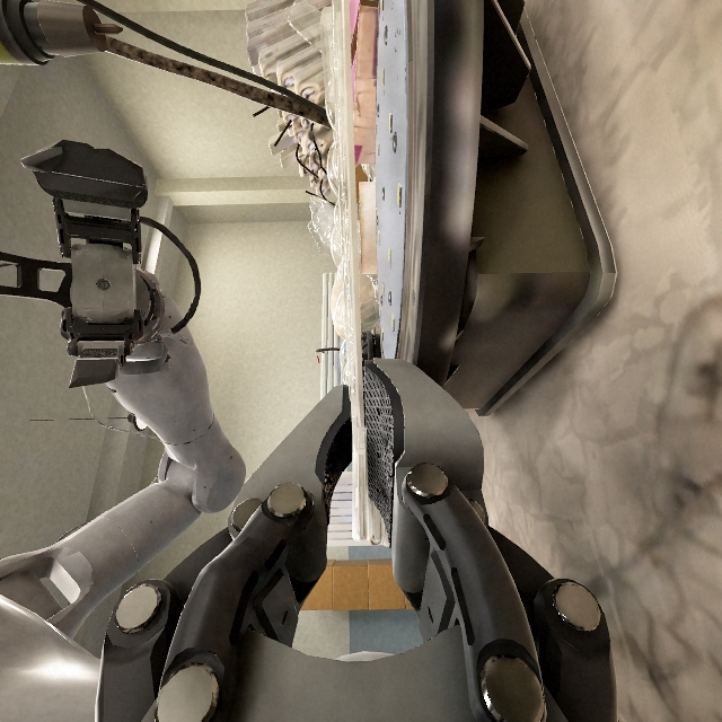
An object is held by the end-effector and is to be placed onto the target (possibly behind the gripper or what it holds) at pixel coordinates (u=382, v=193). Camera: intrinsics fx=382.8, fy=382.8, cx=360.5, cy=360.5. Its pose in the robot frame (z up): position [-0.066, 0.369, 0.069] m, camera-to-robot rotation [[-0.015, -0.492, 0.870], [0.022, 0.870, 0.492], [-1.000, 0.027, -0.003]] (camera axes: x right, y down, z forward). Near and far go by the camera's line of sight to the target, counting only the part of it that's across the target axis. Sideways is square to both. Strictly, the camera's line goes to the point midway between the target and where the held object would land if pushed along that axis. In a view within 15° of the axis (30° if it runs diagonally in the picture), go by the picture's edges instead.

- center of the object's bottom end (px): (357, 238)
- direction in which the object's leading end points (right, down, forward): [1.00, -0.04, 0.00]
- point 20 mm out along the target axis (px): (336, 194)
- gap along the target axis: 11.4 mm
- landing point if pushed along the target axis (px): (381, 237)
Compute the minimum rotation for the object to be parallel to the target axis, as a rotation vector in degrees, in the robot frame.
[1, 0, 0]
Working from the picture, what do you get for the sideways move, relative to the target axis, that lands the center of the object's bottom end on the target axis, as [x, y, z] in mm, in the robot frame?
[-5.2, -19.8, 0.0]
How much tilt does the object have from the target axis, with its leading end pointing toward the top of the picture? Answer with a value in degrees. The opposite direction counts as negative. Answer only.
0.6
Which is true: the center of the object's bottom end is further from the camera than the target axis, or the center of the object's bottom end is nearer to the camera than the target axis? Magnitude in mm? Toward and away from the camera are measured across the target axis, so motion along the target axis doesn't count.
Can't tell exactly from this view: probably between 1.0 mm further and 25.0 mm further. A closer look or another angle would help.
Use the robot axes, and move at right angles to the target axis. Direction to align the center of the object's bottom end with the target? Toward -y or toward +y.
-y
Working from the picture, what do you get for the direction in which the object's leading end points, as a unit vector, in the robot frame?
[0.00, -0.01, -1.00]
